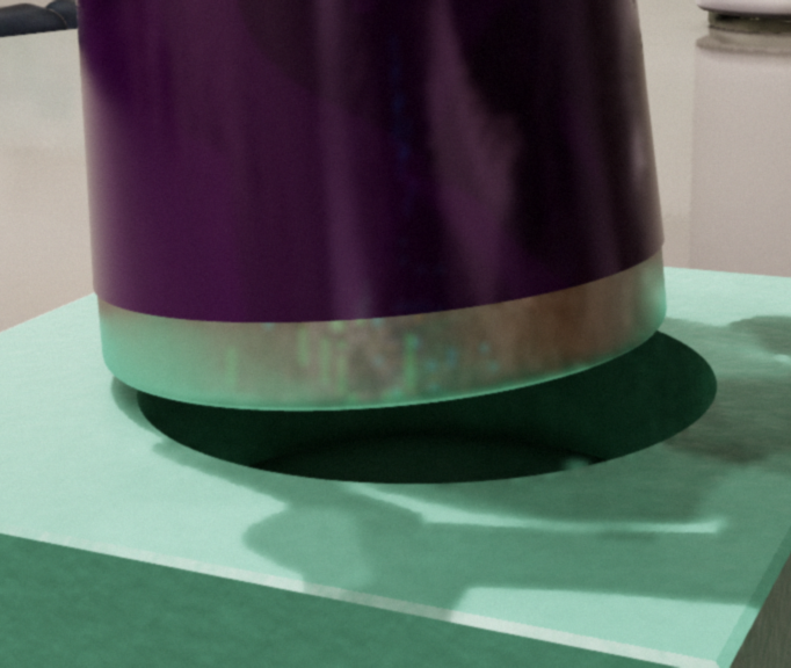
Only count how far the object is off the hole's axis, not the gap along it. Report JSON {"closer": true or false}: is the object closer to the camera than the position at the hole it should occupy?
{"closer": false}
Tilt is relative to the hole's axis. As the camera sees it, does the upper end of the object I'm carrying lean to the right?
No
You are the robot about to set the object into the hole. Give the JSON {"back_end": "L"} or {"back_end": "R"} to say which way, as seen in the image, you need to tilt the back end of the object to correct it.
{"back_end": "R"}
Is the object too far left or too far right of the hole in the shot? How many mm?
Left, 5.9 mm
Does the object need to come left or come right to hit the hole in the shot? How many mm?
Right, 5.9 mm
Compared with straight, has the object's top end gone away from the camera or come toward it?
Away
